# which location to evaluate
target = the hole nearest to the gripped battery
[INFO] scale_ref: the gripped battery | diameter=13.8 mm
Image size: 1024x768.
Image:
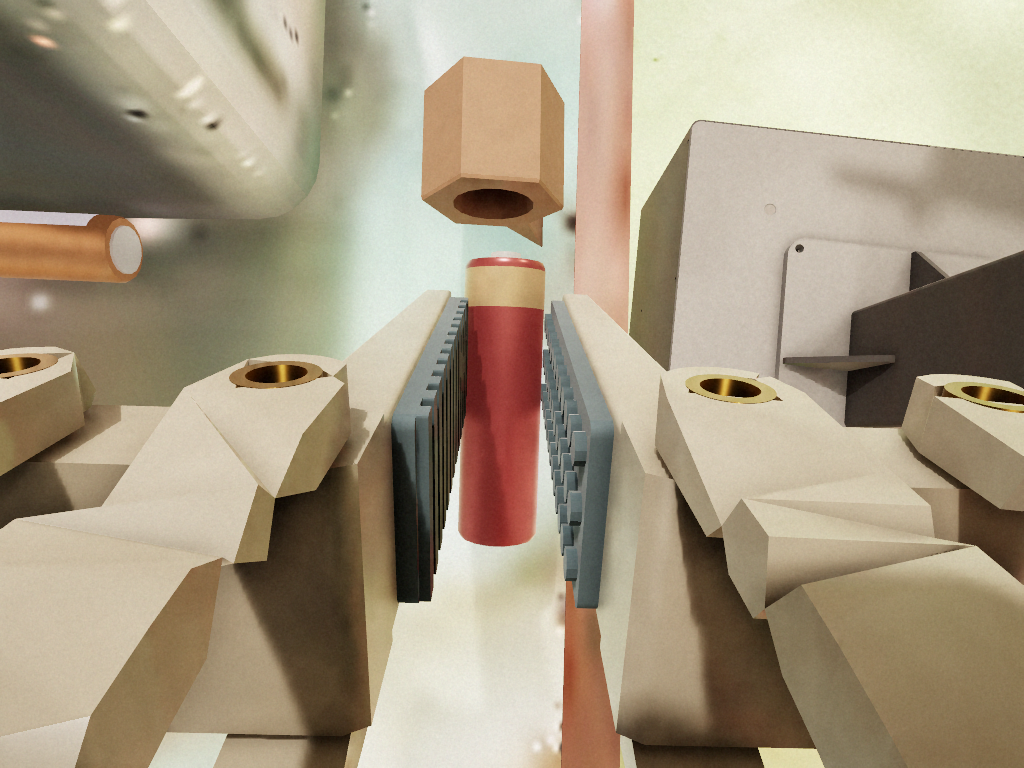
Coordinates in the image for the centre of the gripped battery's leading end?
(506, 253)
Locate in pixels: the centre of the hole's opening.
(493, 204)
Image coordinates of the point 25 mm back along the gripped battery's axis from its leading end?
(501, 397)
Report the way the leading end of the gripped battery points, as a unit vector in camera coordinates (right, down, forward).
[0.03, -1.00, -0.05]
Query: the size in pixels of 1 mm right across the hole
5.4
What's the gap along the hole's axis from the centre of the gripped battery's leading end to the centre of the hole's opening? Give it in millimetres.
11 mm
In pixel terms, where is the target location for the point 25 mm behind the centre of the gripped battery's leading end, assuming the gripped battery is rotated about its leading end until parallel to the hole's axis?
(503, 397)
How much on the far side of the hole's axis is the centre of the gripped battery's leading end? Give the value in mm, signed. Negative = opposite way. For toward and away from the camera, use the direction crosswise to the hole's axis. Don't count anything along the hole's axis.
-5
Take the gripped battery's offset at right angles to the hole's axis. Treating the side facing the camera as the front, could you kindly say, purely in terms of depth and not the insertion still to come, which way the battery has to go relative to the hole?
Toward the back
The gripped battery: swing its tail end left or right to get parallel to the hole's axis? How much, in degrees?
0.8° right
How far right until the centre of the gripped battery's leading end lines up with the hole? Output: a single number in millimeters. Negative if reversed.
-2
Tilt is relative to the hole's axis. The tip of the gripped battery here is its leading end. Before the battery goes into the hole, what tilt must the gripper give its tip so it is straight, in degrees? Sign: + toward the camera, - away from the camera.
-8.0°
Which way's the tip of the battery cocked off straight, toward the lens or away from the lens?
Toward
